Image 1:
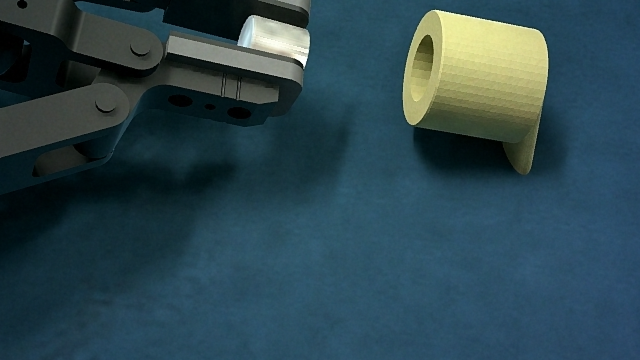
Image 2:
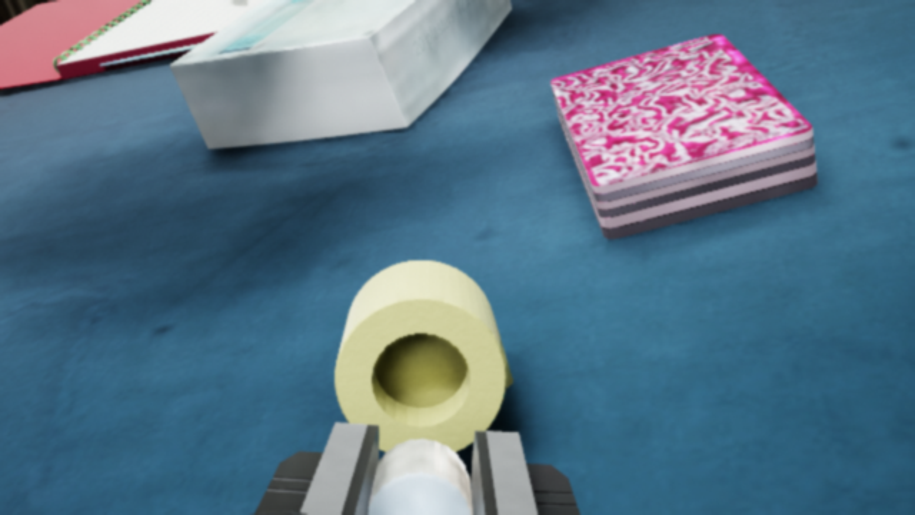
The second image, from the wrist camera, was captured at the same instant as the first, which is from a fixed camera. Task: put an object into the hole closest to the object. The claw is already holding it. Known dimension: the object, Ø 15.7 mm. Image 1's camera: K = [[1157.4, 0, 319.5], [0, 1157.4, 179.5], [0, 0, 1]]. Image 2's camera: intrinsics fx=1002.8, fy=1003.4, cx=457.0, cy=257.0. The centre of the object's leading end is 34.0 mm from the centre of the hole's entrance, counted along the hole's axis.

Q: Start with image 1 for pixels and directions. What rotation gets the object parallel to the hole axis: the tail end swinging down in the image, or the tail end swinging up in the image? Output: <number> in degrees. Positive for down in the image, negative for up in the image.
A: 5

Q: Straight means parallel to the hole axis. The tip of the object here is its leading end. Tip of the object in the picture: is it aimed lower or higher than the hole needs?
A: lower

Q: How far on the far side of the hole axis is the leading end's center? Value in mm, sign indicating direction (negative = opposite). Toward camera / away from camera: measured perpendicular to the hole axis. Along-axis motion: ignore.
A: 4

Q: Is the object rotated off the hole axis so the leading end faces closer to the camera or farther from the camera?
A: farther

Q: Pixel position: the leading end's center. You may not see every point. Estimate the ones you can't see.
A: [299, 57]

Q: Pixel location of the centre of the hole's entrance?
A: [421, 67]

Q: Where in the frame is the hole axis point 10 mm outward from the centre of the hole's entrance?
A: [387, 61]

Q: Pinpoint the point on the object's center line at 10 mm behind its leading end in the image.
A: [265, 48]

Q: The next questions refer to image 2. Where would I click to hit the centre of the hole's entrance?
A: [421, 380]

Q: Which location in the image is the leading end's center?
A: [420, 486]

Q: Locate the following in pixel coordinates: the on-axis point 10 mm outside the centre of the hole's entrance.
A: [421, 399]

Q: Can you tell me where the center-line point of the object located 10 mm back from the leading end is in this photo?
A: [419, 508]

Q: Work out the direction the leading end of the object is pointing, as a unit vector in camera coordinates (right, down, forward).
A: [-0.02, -0.11, 0.99]

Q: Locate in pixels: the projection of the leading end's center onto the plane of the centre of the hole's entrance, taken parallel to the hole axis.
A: [420, 407]

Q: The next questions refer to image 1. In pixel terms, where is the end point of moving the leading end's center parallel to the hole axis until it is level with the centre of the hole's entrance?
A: [415, 77]

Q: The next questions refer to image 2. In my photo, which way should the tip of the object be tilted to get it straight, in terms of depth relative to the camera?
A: Toward the camera

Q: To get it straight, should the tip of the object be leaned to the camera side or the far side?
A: Lean it 7° to the camera side.
